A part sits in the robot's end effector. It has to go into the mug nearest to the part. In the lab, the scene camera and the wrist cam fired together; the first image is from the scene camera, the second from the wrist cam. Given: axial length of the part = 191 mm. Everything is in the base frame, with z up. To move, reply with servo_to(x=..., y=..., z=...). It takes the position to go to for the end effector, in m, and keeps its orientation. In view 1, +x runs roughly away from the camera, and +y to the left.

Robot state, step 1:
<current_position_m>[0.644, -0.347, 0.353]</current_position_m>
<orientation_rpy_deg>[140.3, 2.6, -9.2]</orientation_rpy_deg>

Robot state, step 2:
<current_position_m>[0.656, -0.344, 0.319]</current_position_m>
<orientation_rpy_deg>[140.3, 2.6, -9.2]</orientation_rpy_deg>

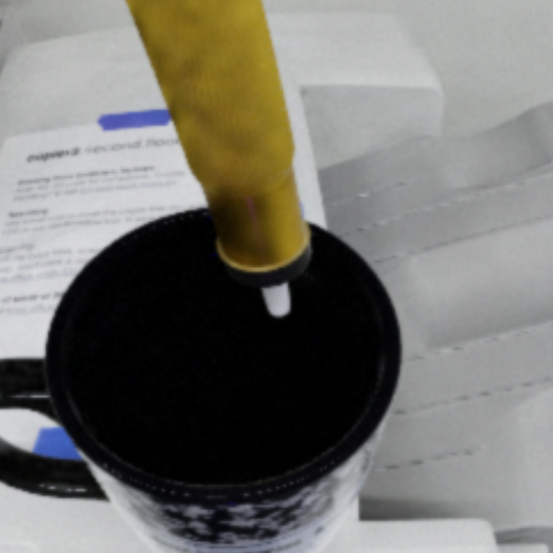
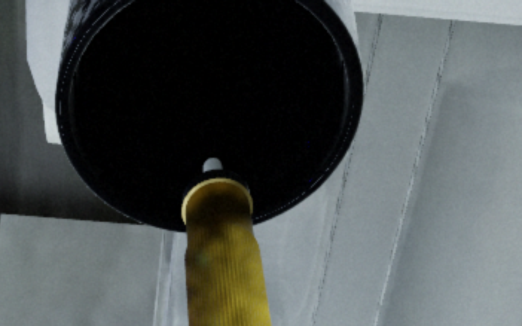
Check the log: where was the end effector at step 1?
[0.644, -0.347, 0.353]
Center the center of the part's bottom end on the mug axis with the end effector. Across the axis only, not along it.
servo_to(x=0.654, y=-0.329, z=0.319)
